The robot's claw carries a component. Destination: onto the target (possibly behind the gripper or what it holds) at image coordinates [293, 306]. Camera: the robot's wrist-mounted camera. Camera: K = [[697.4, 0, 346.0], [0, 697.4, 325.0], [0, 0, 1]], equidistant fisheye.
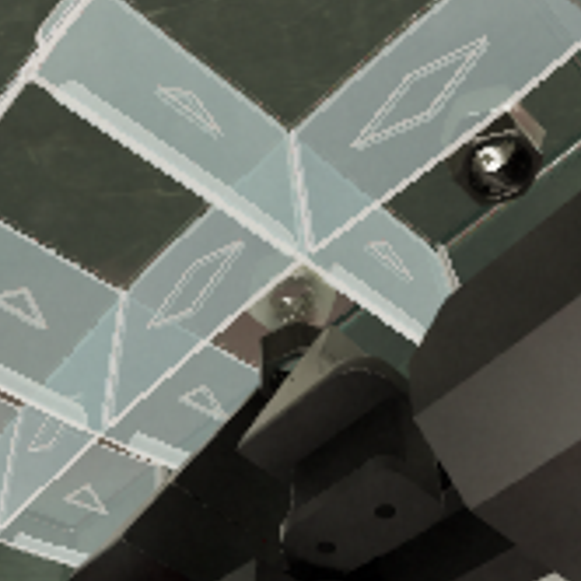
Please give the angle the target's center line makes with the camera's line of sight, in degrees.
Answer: 43.5

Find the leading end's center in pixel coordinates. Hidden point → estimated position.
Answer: x=296, y=351

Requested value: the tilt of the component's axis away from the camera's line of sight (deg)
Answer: 44.0

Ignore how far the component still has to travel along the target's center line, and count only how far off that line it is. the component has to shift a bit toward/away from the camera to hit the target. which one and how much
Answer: toward, 2.1 mm

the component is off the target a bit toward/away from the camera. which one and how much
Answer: away, 2.1 mm

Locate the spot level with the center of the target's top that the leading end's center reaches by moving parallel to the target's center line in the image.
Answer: x=292, y=311

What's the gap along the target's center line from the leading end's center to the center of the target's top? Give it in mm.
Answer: 15.7 mm

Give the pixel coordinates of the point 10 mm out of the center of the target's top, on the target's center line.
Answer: x=295, y=330
